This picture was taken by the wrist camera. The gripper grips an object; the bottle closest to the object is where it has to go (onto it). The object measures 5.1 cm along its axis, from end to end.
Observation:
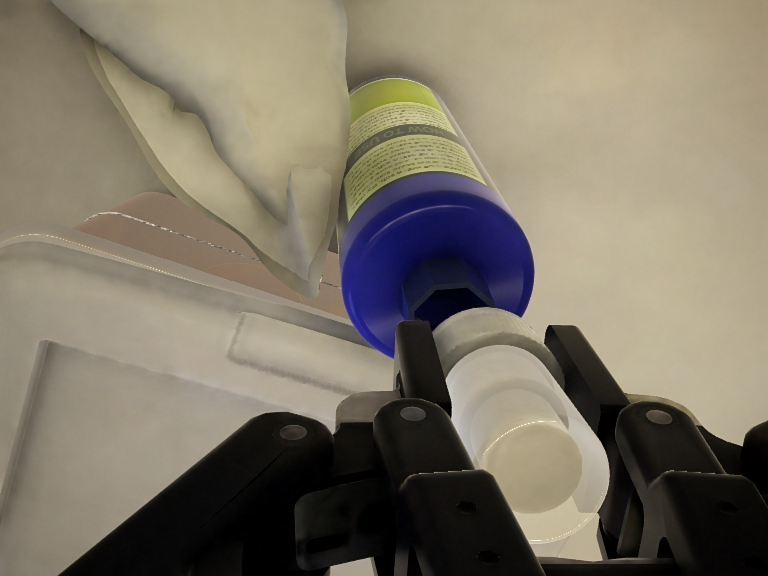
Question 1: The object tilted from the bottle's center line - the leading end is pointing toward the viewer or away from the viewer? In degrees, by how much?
13° away
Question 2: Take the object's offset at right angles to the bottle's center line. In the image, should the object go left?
Yes
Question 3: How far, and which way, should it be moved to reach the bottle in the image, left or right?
2.8 mm left
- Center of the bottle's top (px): [451, 322]
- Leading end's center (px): [482, 369]
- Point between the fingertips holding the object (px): [481, 362]
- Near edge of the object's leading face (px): [460, 311]
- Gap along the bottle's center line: 22.5 mm
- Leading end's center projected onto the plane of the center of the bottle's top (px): [463, 318]
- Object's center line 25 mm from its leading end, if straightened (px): [508, 442]
